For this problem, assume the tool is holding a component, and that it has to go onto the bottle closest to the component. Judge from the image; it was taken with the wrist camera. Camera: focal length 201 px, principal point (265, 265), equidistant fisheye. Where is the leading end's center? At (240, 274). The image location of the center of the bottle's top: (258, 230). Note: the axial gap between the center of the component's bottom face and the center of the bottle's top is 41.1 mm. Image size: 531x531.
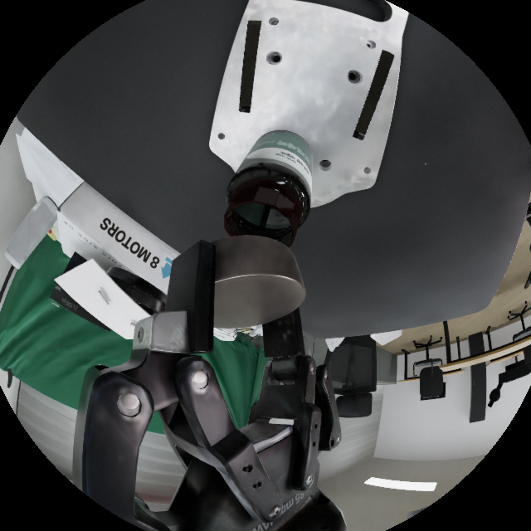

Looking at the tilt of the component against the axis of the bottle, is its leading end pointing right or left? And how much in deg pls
left, 21°

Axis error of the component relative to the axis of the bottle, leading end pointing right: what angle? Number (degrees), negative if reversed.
-21

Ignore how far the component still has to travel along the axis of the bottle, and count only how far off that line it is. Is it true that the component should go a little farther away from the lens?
Yes

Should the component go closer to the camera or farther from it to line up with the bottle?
Farther

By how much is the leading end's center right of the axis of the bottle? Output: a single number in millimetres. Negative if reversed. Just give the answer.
-2.6

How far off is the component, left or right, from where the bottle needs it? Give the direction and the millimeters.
2.6 mm left

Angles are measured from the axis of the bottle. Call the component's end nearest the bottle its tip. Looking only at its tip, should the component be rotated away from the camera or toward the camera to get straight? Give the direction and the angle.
Toward the camera, 6°
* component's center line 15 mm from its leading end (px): (244, 302)
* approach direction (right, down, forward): [0.20, -0.82, 0.54]
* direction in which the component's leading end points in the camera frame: [-0.18, -0.81, 0.56]
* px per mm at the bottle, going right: 1.5
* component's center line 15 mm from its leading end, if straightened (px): (231, 302)
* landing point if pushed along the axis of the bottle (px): (258, 216)
